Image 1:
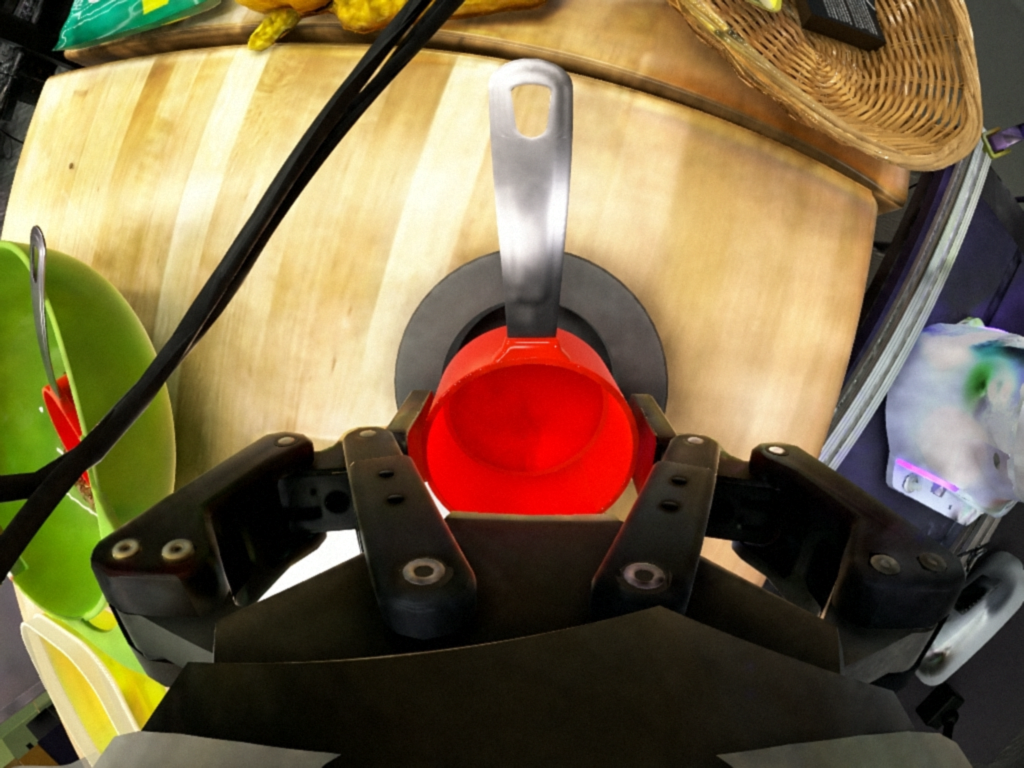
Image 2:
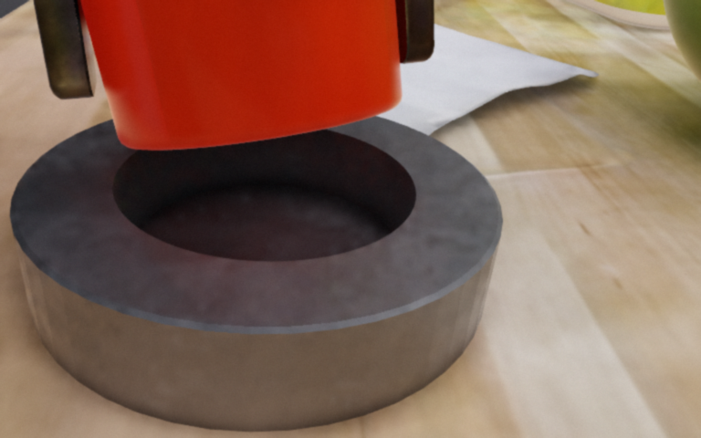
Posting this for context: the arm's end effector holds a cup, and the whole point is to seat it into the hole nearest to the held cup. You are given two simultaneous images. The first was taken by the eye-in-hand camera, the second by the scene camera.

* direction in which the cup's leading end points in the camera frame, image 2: [0.13, 0.95, 0.27]
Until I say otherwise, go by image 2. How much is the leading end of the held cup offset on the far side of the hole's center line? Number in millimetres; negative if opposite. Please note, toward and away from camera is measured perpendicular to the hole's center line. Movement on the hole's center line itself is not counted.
4.2
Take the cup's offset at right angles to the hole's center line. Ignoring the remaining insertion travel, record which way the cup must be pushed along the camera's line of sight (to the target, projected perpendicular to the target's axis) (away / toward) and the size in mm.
Toward, 4.2 mm
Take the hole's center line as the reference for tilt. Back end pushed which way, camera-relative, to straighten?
Toward the camera.
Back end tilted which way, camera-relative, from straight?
Away from the camera.
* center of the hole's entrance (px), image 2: (269, 178)
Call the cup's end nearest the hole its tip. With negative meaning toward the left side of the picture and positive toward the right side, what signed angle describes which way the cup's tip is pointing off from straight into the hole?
+11°
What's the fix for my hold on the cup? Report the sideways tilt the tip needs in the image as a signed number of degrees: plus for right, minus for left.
-11°
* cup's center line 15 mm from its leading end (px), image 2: (252, 51)
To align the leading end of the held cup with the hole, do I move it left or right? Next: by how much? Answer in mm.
1.2 mm right
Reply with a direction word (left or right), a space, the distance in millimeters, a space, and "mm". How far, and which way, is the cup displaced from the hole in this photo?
left 1.2 mm
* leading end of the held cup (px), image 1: (526, 406)
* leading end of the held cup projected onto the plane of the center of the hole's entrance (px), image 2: (264, 169)
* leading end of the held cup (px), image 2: (264, 122)
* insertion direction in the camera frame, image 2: [-0.08, 0.86, 0.50]
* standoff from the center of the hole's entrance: 11.2 mm
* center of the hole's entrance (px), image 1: (528, 388)
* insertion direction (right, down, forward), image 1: [0.11, -0.13, 0.99]
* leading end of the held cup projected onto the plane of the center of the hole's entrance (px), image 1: (528, 400)
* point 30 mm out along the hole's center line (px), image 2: (272, 40)
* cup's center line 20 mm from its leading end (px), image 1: (528, 438)
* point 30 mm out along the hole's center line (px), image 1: (521, 403)
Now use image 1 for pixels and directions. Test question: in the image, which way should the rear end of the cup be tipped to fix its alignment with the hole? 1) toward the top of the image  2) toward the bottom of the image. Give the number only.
1
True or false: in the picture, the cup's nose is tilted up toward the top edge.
True
